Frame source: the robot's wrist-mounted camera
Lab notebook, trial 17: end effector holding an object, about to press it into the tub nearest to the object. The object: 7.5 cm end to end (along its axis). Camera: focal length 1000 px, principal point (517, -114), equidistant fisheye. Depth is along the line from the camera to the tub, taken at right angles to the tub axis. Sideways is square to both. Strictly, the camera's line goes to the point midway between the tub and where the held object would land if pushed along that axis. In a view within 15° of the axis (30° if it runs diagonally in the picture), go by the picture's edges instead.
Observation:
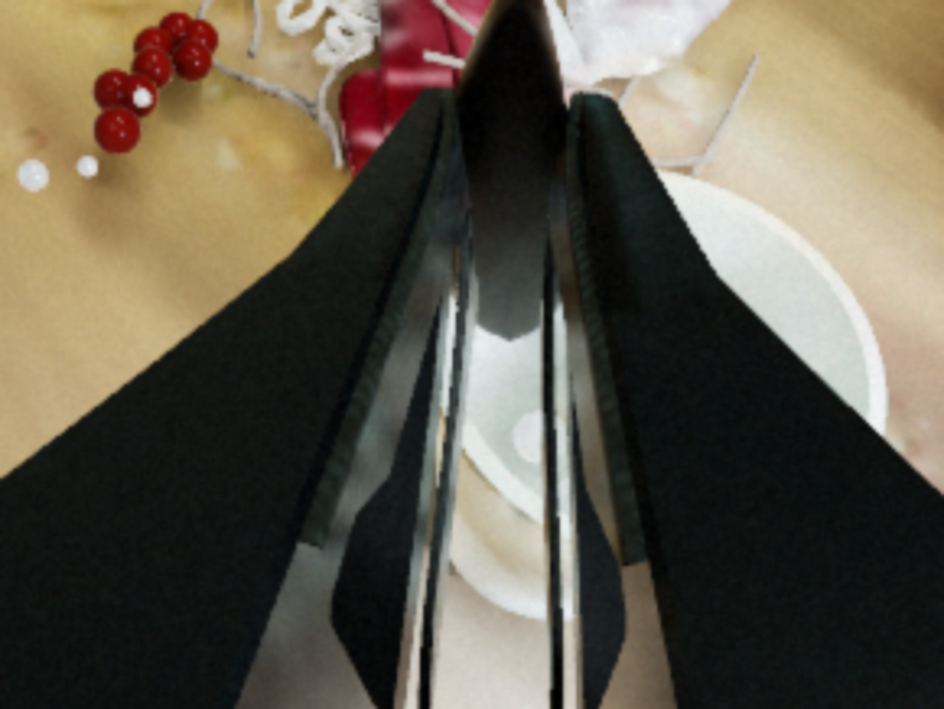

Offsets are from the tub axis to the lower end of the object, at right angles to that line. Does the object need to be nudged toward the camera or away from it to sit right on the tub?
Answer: Away from it
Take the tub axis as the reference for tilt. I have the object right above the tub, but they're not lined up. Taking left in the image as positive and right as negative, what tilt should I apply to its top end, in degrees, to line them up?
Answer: -6°
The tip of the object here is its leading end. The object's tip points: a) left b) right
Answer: b
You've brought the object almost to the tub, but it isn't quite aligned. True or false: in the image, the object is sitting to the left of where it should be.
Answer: True
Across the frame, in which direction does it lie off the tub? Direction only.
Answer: left
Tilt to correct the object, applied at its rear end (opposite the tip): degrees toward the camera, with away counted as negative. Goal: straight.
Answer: -16°
